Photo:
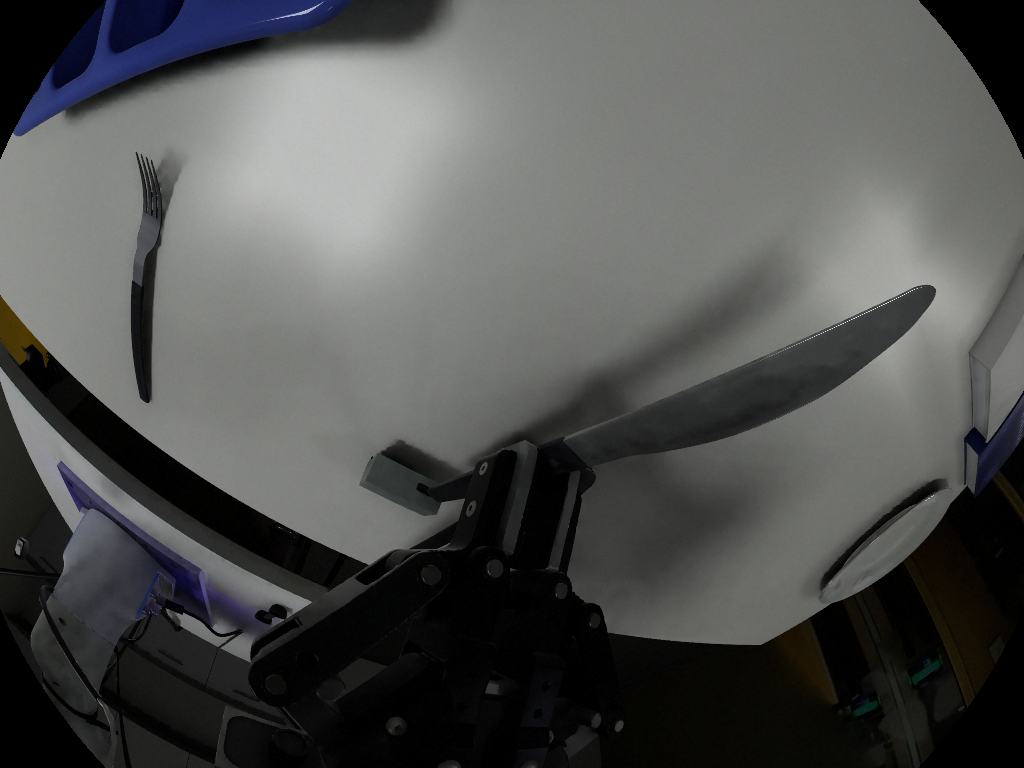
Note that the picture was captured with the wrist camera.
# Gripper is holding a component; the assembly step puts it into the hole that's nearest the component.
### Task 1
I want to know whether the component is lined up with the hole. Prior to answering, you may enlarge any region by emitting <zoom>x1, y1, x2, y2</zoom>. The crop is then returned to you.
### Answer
<zoom>370, 440, 470, 540</zoom>
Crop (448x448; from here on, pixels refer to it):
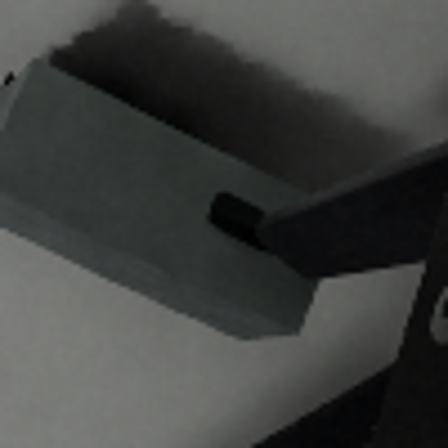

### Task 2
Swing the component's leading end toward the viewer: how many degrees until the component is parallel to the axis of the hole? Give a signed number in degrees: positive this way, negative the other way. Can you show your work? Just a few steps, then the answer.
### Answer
Leading end at (284,249)
30 mm back along its center line: (394,220)
If it were straight, that would be at (373,226)
The difference has a component of 21.7 px away from the viewer
At about 8.53 px/mm, that's 21.7 / 8.53 = 2.5 mm
Its tail end leans asin(2.5 / 30) = 5° that way, so its leading end points toward the viewer
Answer: -5

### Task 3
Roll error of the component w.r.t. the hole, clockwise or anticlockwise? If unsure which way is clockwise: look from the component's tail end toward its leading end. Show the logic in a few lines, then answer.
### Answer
Across its leading end, its midline runs from (255,224) to (312,274)
Matched to the hole, that would run from (250,233) to (317,265)
So it's rolled about 15° clockwise
Answer: Clockwise
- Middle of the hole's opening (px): (252,226)
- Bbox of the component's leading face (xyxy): [251, 216, 317, 280]
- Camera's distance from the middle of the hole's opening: 22.4 cm
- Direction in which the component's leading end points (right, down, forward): [-0.57, 0.35, 0.75]
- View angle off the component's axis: 24 deg
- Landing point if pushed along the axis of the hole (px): (261,255)
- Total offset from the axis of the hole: 3.9 mm
